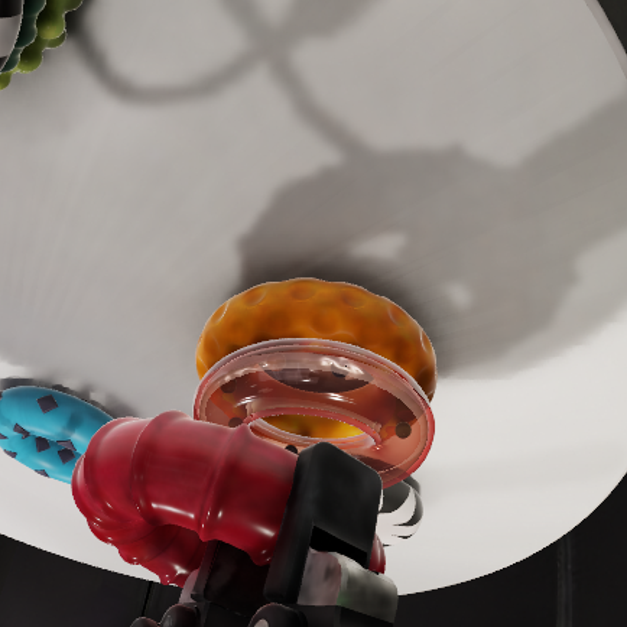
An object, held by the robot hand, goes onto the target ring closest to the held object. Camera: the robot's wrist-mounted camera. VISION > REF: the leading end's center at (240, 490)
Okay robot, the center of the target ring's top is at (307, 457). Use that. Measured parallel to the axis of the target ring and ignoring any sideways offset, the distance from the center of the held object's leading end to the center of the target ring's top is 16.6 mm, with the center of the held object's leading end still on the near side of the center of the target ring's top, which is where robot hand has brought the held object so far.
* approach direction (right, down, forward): [0.21, -0.82, 0.53]
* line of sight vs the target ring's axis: 65°
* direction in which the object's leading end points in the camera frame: [0.36, -0.73, 0.58]
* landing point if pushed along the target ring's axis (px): (250, 443)
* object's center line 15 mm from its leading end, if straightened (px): (230, 535)

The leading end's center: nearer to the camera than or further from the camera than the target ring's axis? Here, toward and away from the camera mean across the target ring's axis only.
nearer

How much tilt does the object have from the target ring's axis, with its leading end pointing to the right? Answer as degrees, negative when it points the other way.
+9

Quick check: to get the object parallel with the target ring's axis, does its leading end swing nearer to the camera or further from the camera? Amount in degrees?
nearer, 5°

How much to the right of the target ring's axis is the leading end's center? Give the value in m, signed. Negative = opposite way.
-0.0193

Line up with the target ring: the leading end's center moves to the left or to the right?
right
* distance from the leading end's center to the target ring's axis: 0.0196 m
